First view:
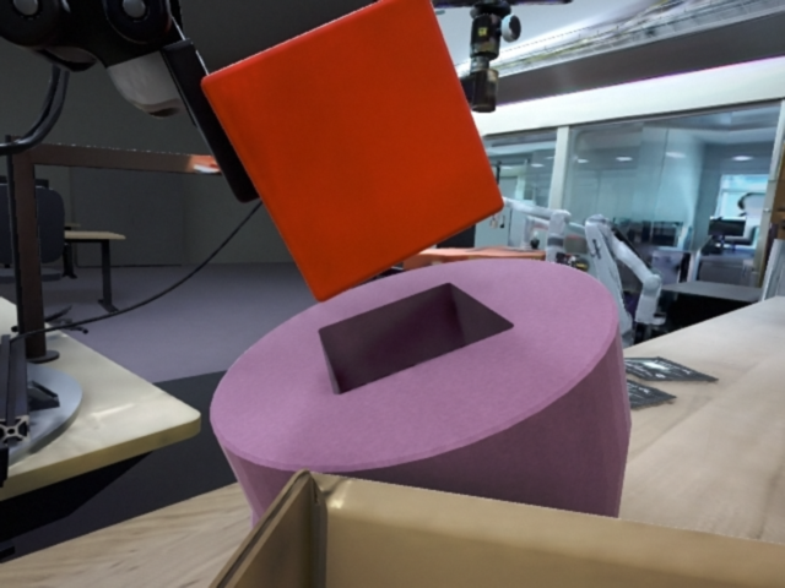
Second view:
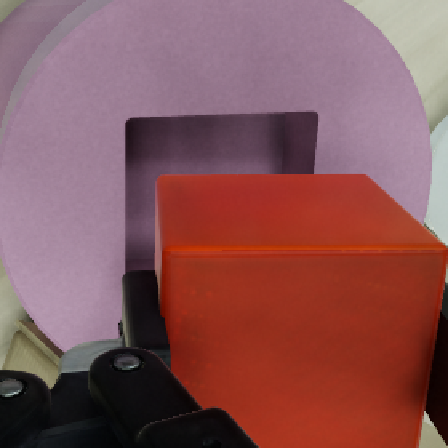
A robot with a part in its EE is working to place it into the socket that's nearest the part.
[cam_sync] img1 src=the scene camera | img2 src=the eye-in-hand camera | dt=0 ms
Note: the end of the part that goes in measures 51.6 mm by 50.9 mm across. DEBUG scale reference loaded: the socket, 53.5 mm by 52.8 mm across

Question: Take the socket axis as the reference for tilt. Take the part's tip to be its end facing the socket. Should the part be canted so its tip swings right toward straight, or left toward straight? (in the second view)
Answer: Left
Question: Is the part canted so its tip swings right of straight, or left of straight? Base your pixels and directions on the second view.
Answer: Right
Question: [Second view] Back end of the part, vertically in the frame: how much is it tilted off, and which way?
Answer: 2°, up
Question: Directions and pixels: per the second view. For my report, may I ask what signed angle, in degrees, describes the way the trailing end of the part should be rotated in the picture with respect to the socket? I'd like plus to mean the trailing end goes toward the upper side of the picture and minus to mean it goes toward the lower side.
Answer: -2°
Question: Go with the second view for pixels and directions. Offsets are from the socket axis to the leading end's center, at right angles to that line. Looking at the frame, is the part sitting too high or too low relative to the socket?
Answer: Too low
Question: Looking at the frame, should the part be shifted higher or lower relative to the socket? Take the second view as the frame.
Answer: Higher
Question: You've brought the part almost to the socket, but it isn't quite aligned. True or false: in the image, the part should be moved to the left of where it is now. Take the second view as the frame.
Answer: True
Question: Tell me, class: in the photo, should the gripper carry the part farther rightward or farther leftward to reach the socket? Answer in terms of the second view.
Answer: It should carry it farther leftward.
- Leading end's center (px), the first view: [391, 243]
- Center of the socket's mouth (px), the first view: [402, 328]
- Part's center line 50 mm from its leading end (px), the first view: [311, 69]
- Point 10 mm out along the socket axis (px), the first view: [394, 300]
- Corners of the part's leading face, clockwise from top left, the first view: [307, 268], [440, 202], [508, 209], [319, 306]
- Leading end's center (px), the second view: [256, 271]
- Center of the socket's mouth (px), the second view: [219, 207]
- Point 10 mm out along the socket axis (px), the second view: [227, 219]
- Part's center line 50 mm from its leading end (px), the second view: [291, 368]
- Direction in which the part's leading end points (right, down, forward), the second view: [0.02, -0.37, 0.93]
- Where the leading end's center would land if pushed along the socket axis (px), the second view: [228, 230]
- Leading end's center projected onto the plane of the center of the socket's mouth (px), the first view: [417, 332]
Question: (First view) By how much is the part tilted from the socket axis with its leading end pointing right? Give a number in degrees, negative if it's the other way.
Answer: 9
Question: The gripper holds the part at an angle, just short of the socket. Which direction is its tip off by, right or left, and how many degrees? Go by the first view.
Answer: Right, 9 degrees
